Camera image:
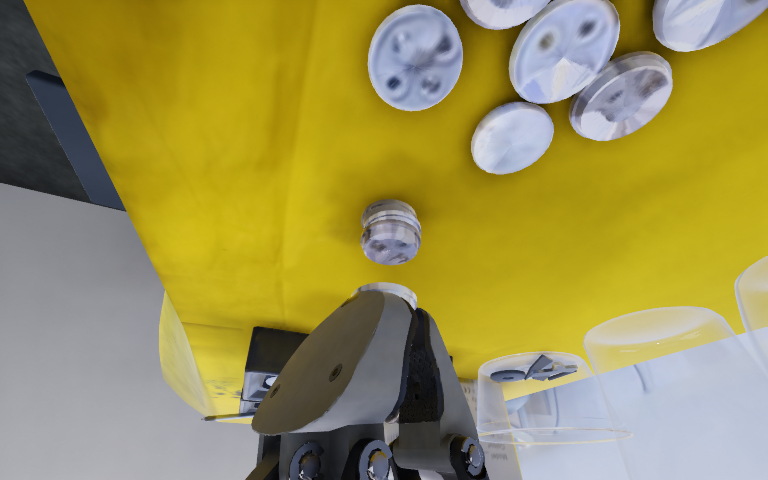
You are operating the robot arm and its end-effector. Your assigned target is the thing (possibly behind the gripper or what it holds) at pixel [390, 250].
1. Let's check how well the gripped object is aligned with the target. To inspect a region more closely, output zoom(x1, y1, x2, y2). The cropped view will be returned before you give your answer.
zoom(330, 220, 450, 340)
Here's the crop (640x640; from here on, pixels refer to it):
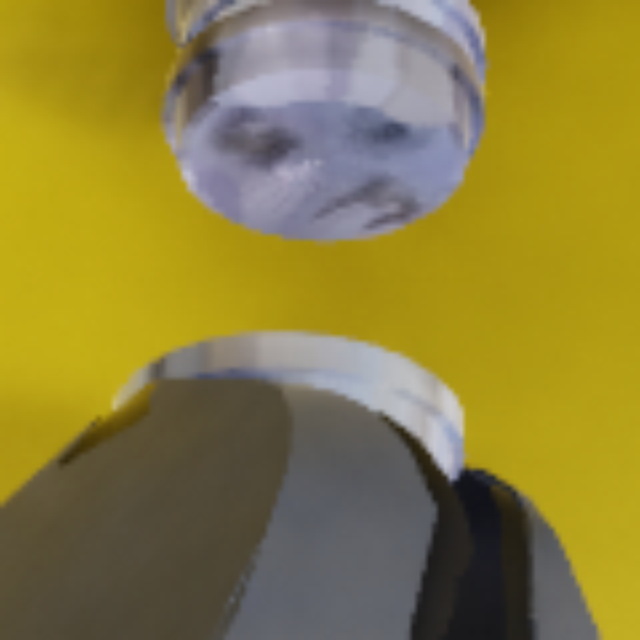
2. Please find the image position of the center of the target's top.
[322, 161]
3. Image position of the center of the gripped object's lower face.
[287, 418]
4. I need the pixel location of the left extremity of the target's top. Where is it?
[175, 159]
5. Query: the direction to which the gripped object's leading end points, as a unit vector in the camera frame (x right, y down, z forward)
[0.03, -0.78, 0.63]
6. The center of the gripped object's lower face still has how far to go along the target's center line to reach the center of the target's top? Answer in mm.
20.0 mm
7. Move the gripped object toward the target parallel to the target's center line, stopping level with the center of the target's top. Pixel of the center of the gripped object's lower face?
[291, 196]
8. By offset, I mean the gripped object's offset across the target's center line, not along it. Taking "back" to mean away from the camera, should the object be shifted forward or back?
forward
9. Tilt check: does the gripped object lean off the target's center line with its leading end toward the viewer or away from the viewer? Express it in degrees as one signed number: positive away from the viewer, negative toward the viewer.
1
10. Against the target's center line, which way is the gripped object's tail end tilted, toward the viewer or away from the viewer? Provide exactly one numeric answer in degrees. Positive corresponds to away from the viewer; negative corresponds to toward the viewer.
-1
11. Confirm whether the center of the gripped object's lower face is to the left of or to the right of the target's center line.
Left
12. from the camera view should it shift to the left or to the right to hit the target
to the right
